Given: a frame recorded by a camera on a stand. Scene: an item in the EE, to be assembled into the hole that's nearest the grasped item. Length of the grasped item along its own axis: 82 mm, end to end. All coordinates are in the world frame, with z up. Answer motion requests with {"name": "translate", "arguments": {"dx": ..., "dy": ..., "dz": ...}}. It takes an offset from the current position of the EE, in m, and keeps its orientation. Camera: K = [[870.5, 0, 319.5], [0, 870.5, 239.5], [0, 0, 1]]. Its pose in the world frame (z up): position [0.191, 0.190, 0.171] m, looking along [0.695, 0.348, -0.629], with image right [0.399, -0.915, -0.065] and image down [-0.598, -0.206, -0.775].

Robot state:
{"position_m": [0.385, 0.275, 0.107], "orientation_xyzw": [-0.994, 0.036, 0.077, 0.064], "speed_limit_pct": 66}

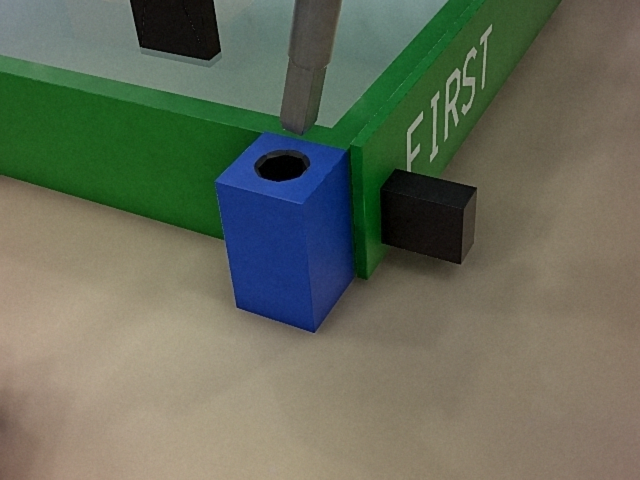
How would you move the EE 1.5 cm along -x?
{"name": "translate", "arguments": {"dx": -0.015, "dy": 0.000, "dz": 0.000}}

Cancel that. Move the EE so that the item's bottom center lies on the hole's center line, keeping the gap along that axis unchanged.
{"name": "translate", "arguments": {"dx": -0.005, "dy": 0.003, "dz": 0.000}}
